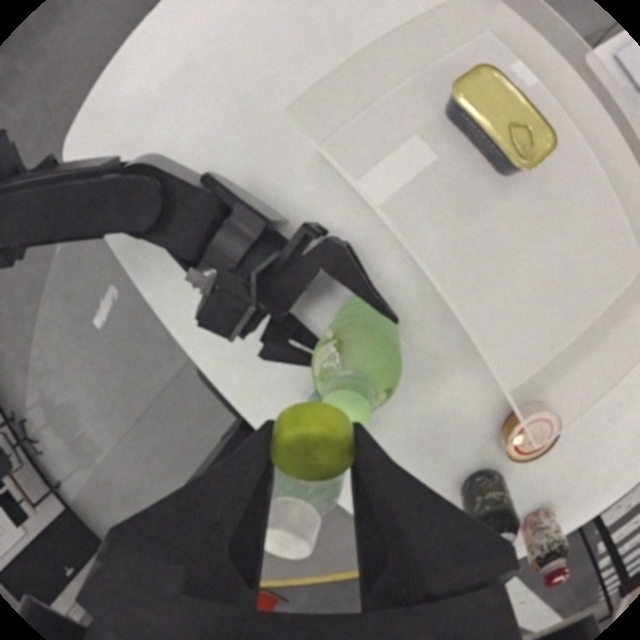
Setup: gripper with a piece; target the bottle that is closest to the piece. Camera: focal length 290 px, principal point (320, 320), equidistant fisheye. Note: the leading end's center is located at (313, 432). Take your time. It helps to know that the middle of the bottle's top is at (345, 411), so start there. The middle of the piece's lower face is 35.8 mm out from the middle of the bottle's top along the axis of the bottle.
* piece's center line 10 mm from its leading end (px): (312, 451)
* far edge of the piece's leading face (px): (306, 456)
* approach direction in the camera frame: [0.21, -0.27, 0.94]
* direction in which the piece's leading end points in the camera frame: [0.02, -0.38, 0.92]
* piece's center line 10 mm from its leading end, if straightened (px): (306, 448)
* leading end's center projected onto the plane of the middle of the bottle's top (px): (330, 387)
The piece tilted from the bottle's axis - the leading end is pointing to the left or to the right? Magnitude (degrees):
left, 12 degrees
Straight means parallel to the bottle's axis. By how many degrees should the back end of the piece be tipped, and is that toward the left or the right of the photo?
12°, toward the left.
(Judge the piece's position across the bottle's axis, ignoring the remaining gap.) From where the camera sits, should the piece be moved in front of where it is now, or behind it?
behind
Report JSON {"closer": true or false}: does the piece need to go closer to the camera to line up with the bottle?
{"closer": false}
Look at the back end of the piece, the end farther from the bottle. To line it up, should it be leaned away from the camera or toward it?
Toward it
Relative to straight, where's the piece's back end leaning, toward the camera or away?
It's leaning away from the camera.
